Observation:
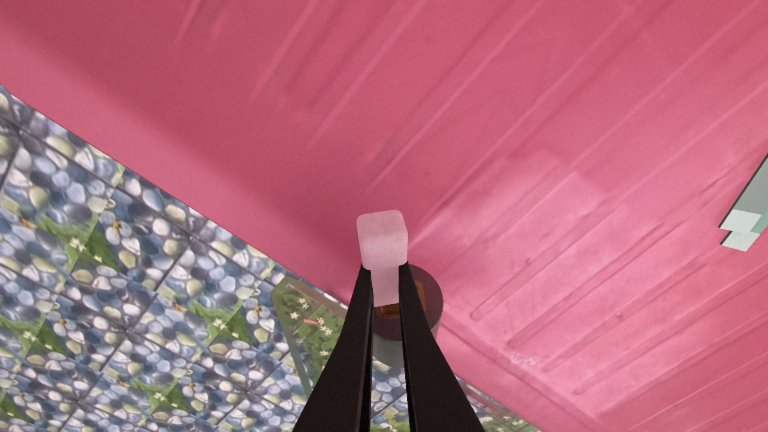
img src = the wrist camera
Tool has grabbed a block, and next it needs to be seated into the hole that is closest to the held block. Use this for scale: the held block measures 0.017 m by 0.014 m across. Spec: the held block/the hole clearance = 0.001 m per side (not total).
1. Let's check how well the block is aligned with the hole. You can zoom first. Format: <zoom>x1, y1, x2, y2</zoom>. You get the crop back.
<zoom>330, 200, 490, 360</zoom>
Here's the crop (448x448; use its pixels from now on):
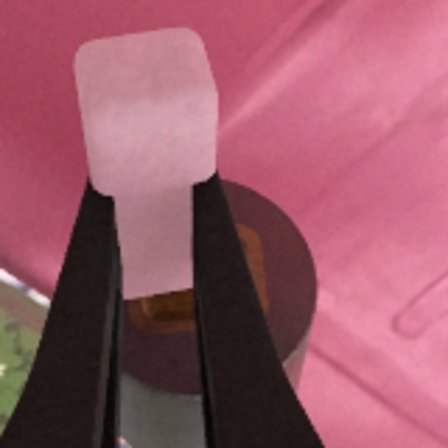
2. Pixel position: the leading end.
[155, 260]
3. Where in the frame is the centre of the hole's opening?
[196, 275]
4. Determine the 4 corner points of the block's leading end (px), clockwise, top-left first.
[101, 234], [194, 218], [211, 288], [113, 305]
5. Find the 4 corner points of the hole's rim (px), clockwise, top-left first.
[140, 236], [246, 233], [255, 318], [141, 321]
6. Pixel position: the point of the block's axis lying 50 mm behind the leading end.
[143, 64]
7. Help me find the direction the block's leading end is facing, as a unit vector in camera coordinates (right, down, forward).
[0.03, 0.67, 0.74]
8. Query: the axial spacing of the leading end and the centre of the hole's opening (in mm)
6.9 mm
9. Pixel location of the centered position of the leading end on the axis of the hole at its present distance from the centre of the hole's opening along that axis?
[196, 256]
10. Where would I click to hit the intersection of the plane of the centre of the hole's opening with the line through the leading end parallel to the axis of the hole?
[156, 280]
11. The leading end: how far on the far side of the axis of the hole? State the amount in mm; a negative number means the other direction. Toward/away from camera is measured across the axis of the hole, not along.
-0.6
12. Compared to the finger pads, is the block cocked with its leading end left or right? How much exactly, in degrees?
0°
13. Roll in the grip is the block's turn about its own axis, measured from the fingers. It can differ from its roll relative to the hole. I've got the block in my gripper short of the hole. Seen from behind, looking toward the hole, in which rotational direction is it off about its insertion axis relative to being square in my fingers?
Counter-clockwise
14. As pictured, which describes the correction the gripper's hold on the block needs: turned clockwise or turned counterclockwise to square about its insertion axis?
It needs to be turned clockwise.
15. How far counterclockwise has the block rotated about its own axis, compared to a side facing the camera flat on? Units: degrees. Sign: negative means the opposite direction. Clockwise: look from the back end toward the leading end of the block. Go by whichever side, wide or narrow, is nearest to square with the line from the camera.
7
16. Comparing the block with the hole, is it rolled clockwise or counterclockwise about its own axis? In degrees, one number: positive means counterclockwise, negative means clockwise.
9
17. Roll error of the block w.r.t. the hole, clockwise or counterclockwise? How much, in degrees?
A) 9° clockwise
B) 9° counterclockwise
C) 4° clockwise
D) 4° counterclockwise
B
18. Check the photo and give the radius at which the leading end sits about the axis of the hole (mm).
6.8 mm
